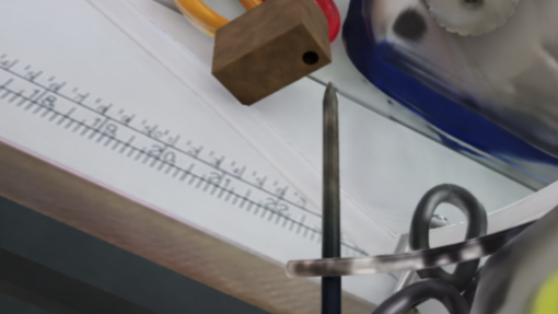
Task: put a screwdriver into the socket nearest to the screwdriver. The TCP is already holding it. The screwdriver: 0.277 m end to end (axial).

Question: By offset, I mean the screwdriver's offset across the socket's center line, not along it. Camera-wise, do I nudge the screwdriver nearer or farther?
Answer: farther
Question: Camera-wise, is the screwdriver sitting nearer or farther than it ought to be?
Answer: nearer
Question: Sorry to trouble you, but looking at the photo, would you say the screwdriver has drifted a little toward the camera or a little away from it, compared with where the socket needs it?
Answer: toward
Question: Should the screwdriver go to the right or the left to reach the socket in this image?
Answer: The left
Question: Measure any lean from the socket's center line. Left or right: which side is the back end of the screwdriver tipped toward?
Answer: Left
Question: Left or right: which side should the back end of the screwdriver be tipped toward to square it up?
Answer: Right
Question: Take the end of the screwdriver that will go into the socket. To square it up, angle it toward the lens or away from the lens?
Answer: Away from the lens
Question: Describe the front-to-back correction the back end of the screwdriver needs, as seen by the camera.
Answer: Leaning toward the camera
